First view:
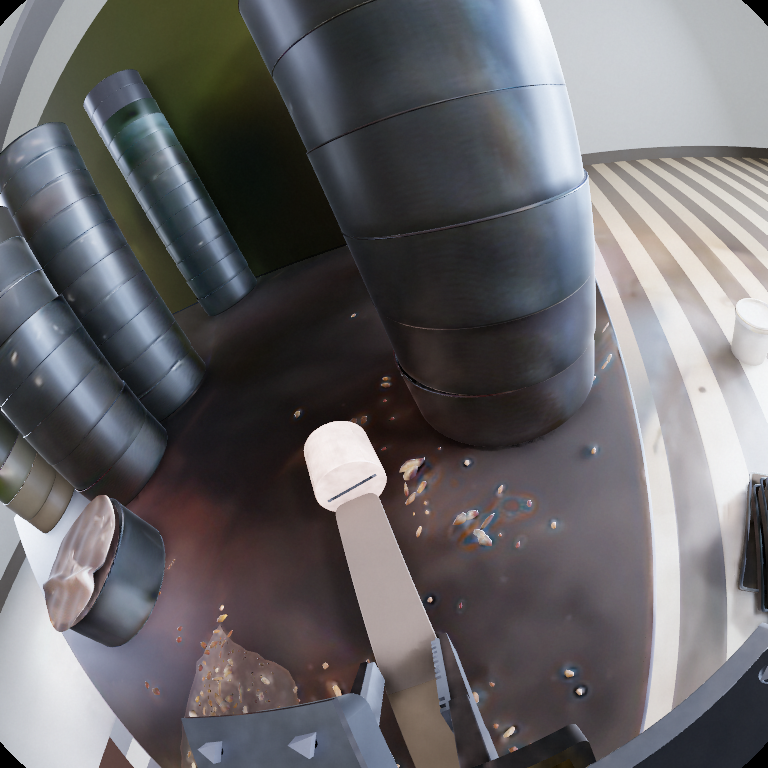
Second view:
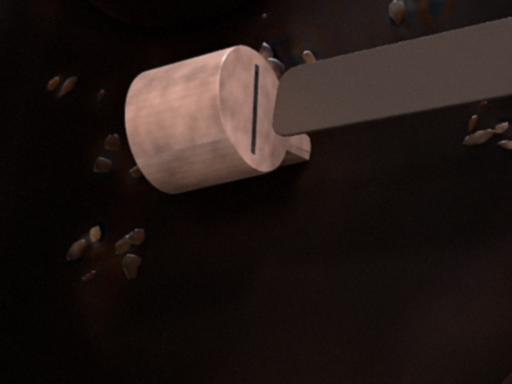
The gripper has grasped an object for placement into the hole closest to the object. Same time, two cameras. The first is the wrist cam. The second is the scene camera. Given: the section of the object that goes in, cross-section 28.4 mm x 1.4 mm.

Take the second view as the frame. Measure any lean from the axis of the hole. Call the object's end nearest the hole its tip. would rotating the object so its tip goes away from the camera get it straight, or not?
no
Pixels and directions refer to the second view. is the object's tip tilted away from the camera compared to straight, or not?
yes
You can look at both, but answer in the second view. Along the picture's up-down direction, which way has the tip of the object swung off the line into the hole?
Upward
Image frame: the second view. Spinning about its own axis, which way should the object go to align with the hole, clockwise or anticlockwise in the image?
It should go anticlockwise.
